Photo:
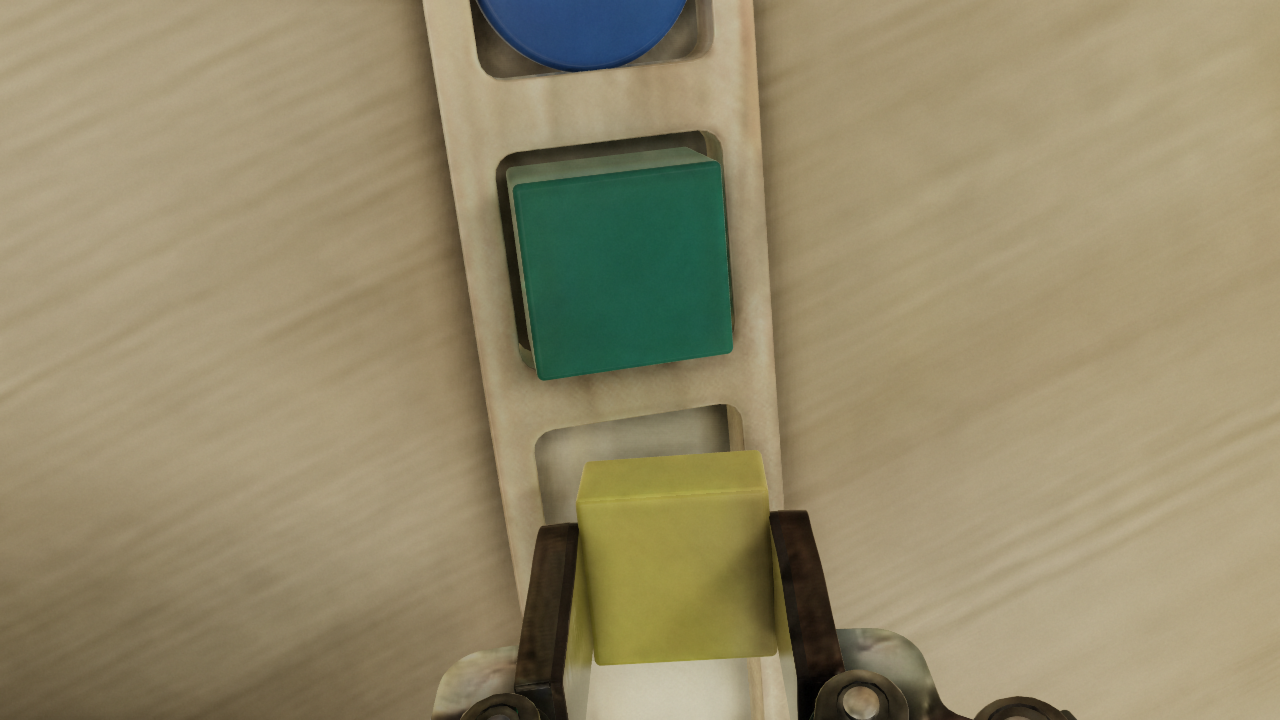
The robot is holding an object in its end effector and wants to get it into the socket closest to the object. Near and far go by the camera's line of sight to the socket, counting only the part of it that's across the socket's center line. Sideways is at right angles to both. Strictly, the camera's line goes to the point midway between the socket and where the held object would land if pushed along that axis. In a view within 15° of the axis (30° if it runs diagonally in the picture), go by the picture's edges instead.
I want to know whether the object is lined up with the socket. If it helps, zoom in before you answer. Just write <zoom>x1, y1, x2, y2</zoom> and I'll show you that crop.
<zoom>460, 230, 950, 720</zoom>
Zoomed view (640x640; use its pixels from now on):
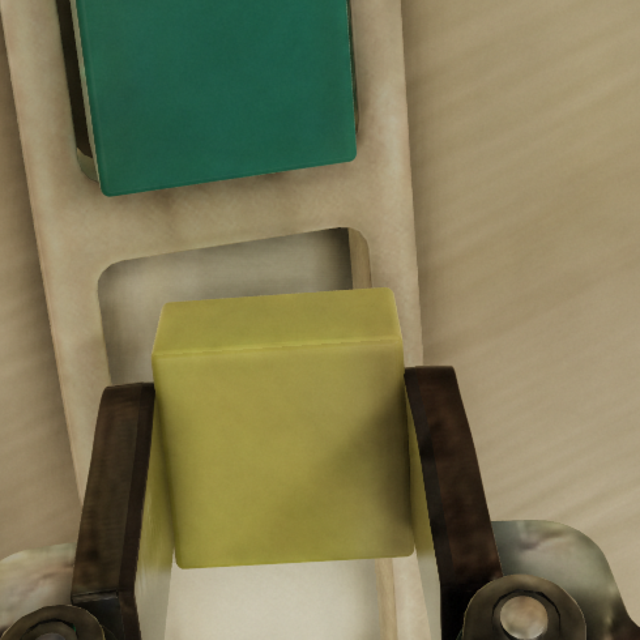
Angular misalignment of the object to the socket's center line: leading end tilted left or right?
right
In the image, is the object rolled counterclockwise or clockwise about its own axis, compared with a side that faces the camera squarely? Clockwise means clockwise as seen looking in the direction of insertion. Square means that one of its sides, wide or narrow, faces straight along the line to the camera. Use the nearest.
counterclockwise
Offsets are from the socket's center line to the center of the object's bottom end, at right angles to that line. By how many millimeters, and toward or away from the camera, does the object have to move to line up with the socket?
2 mm toward the camera.
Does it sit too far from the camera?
Yes.
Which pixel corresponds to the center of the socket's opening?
[245, 366]
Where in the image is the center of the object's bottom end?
[285, 397]
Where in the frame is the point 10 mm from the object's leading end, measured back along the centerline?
[285, 432]
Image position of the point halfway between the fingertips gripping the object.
[284, 423]
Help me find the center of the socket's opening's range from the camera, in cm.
19.5 cm
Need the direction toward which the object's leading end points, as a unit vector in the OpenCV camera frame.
[0.04, -0.31, 0.95]
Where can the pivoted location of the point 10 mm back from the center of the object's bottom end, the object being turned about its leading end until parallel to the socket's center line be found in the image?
[301, 431]
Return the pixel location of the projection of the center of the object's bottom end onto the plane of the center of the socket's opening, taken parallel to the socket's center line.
[271, 365]
